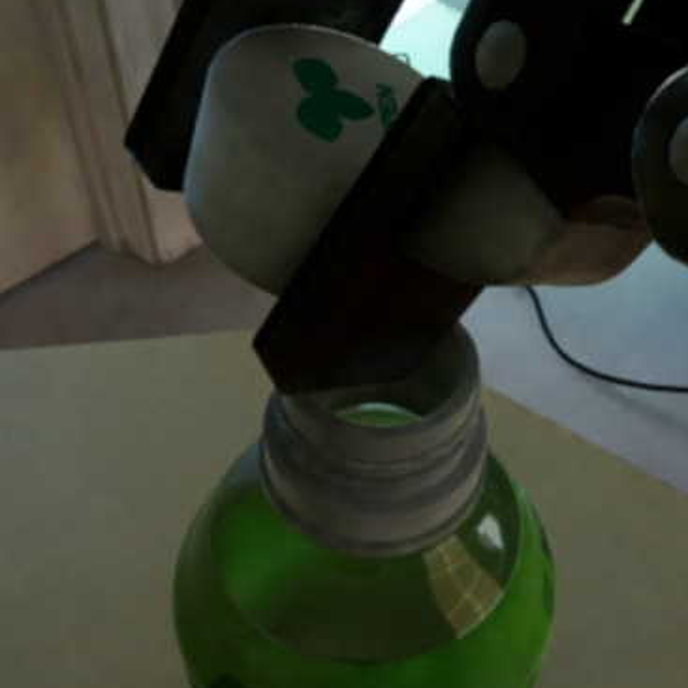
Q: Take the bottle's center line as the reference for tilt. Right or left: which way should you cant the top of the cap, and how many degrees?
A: Left, 17 degrees
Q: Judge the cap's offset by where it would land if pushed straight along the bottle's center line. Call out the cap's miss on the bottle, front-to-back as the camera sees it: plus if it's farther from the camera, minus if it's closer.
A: +10.7 mm
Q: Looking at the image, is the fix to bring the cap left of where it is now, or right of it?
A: The fix is to bring it right.
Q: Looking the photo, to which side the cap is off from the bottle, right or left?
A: Left
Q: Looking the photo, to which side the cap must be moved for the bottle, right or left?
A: Right
